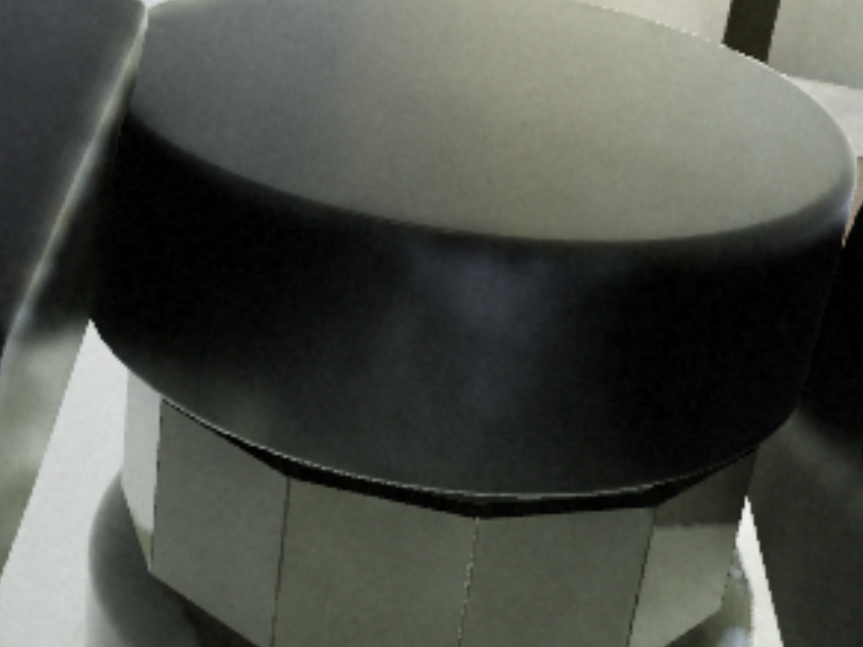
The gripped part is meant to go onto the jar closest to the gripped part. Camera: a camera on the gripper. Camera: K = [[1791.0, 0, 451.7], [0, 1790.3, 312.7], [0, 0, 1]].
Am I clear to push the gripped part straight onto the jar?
Not yet. Shift the gripped part 0.7 mm right and 2.1 mm to the near side. Then guide it straight on.
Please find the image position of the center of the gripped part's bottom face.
x=447, y=307
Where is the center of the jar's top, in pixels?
x=453, y=345
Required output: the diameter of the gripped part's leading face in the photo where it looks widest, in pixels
731 px
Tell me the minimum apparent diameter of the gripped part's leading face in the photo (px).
324 px
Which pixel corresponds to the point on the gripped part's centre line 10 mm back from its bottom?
x=466, y=155
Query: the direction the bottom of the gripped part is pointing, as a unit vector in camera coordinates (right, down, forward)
[-0.12, 0.89, 0.44]
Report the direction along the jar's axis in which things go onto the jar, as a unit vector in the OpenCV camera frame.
[-0.13, 0.89, 0.43]
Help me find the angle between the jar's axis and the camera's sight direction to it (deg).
63.5°
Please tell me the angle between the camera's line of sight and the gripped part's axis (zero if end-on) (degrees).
63.8°
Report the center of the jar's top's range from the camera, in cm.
10.8 cm
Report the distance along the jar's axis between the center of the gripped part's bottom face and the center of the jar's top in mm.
1.5 mm
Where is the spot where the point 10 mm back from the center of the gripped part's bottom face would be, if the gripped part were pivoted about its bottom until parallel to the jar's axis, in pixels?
x=468, y=154
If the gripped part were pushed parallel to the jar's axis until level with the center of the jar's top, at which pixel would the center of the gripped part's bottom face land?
x=443, y=329
